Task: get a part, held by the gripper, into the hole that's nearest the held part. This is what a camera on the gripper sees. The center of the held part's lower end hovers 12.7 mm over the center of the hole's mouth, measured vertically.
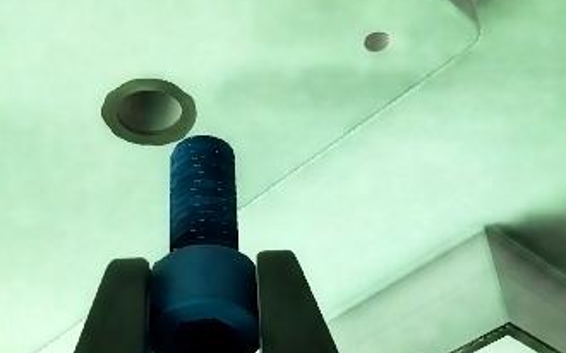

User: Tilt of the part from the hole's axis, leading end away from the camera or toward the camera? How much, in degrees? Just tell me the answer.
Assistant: away, 5 deg

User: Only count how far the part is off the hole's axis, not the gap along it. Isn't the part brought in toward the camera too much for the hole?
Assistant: Yes

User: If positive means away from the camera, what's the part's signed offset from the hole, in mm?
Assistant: -5.4 mm

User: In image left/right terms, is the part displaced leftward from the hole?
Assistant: No
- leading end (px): (202, 155)
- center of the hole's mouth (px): (149, 113)
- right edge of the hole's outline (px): (182, 113)
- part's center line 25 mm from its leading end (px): (205, 317)
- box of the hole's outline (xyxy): [116, 90, 182, 136]
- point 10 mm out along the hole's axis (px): (149, 169)
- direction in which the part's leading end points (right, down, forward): [-0.07, -0.70, 0.71]
